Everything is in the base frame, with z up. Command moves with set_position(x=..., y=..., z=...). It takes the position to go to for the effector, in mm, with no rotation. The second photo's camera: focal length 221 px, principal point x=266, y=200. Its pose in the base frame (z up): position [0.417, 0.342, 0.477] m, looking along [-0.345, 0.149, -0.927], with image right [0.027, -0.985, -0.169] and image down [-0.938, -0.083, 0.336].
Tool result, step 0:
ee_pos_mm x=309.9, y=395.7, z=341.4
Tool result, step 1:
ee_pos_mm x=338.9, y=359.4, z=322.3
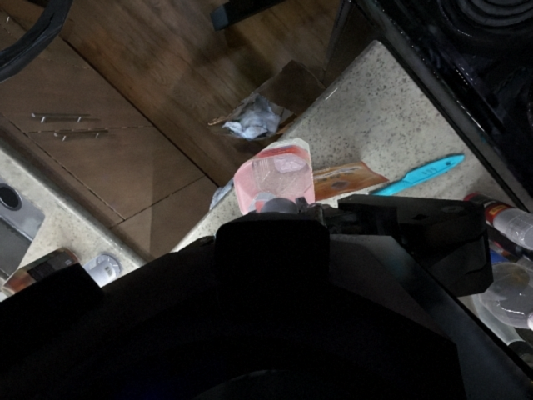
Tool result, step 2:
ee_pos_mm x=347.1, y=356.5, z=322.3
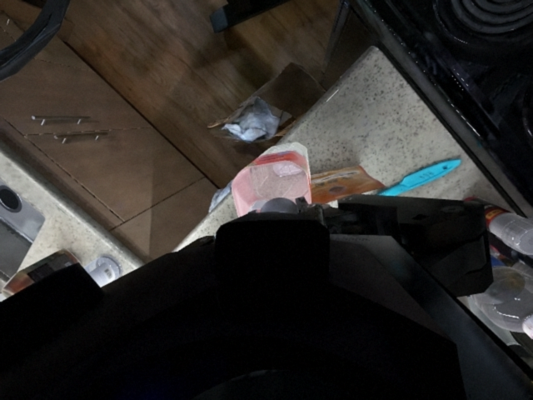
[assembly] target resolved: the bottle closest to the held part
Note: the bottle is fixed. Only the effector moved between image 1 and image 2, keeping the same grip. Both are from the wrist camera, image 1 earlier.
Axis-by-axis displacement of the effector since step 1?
x=8.2, y=-2.9, z=0.0
